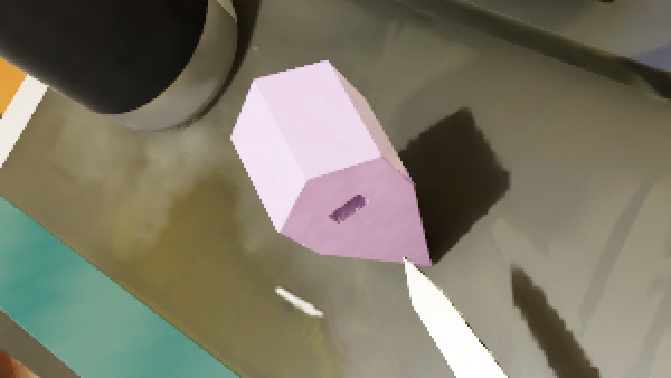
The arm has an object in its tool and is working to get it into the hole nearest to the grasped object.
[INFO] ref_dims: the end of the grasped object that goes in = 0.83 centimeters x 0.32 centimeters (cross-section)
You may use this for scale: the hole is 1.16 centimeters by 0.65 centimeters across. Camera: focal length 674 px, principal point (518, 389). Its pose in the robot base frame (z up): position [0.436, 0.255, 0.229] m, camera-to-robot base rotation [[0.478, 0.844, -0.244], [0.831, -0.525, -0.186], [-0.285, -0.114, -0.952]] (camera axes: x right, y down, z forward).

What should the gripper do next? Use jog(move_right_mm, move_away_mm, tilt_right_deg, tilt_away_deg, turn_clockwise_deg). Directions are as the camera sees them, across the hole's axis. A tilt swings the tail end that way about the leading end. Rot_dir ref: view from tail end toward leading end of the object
jog(-7.6, 0.9, -1, -7, -2)
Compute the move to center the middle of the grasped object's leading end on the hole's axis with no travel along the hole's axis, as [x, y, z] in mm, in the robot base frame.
[0.0, -7.5, 1.2]
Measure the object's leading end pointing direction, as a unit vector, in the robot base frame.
[-0.99, 0.01, 0.13]
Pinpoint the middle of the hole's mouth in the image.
(348, 209)
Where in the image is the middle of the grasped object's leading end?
(404, 257)
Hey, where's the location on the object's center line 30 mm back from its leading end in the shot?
(455, 346)
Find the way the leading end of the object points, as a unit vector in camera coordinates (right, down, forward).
[-0.50, -0.86, 0.12]
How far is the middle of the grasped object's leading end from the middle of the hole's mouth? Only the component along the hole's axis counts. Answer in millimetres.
23 mm
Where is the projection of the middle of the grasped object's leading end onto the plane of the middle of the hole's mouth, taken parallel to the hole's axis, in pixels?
(371, 195)
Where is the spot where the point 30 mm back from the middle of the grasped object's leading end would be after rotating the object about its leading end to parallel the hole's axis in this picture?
(452, 343)
